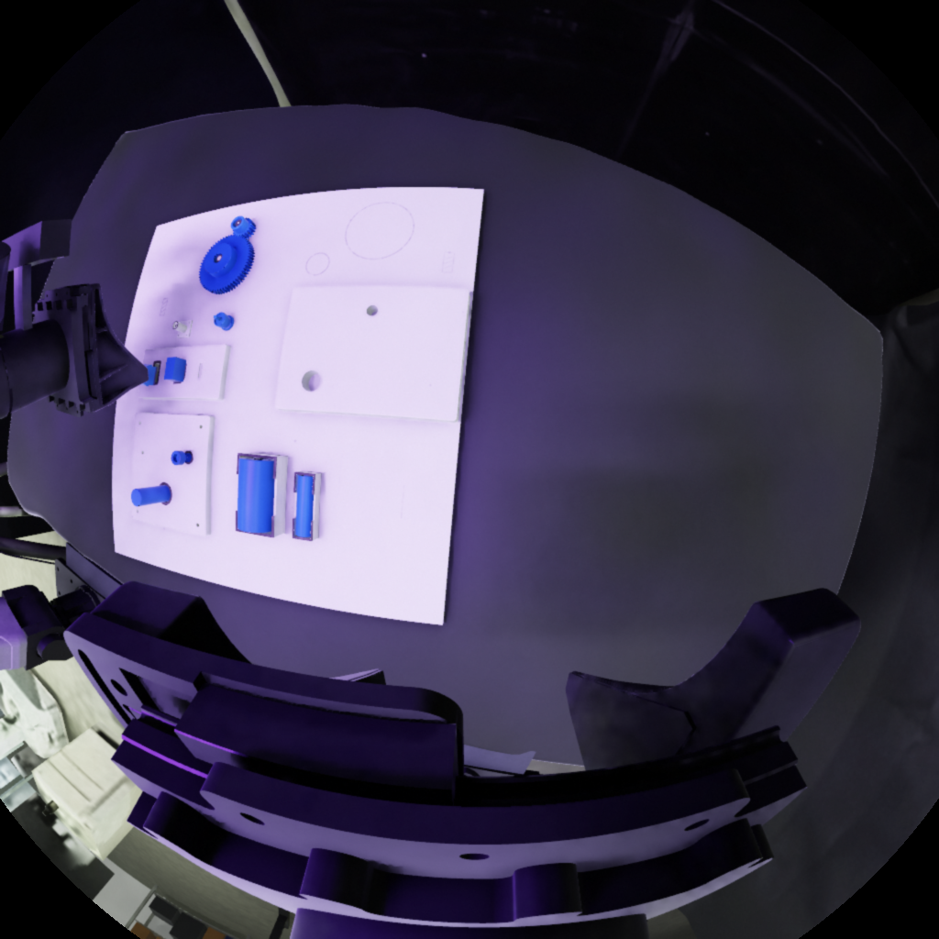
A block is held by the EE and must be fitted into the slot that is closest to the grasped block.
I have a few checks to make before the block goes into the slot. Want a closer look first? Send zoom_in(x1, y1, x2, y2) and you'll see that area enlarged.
zoom_in(90, 320, 190, 420)
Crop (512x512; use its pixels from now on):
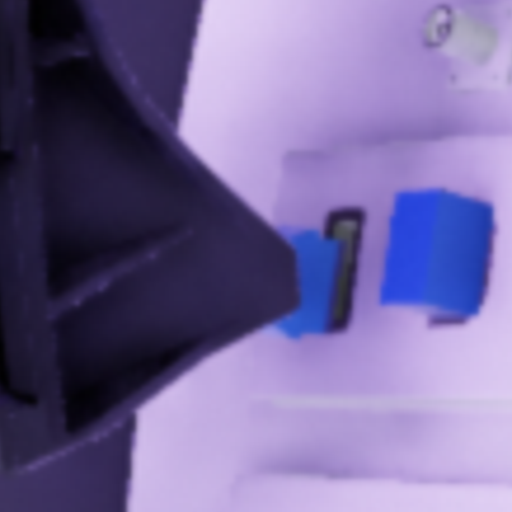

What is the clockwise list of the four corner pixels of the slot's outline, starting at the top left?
(332,221), (356,220), (342,319), (318,319)

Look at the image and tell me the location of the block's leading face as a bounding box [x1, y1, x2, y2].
[311, 238, 347, 335]

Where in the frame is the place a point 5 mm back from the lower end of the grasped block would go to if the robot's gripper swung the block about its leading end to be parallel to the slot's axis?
(311,283)

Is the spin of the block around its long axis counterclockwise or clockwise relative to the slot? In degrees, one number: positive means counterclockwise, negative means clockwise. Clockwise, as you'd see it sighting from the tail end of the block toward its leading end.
-7

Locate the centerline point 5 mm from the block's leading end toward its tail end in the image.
(311,284)

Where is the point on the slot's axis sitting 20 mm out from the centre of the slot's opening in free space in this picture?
(268,254)

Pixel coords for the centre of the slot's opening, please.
(337,270)

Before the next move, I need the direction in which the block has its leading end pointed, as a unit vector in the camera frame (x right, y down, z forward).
[0.03, -0.11, 0.99]

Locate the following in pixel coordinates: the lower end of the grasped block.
(328,286)

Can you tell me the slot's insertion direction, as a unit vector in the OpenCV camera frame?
[0.02, -0.04, 1.00]

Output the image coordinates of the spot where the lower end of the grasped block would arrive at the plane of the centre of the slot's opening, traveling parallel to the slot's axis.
(334,288)

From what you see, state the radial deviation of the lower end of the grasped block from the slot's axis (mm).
4 mm
